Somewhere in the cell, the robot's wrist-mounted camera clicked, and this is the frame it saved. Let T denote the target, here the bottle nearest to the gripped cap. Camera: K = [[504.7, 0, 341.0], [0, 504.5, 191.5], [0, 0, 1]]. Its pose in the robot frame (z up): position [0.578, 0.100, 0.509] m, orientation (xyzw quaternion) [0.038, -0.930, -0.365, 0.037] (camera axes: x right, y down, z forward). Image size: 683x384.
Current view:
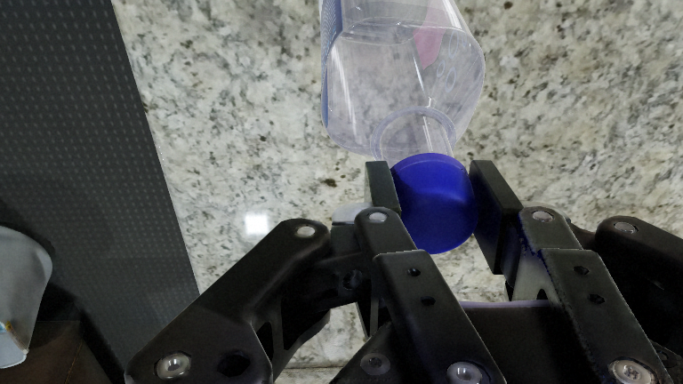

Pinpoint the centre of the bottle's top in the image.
[421, 179]
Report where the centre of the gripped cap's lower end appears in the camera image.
[424, 186]
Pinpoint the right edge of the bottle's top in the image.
[458, 171]
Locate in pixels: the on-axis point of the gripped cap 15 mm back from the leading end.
[431, 218]
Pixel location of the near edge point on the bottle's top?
[415, 152]
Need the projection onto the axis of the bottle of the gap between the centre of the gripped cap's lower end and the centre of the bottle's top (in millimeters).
1.8
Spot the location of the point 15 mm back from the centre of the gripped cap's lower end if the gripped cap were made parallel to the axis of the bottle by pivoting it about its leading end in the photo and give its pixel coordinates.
[431, 218]
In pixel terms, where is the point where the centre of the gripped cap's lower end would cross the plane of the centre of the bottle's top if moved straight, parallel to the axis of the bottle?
[423, 183]
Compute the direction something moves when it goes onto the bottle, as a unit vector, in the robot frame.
[0.00, 0.00, -1.00]
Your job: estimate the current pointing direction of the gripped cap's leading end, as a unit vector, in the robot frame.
[-0.01, 0.00, -1.00]
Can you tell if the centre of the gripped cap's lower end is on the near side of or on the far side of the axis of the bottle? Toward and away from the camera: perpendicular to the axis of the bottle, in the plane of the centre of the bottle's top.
Far side
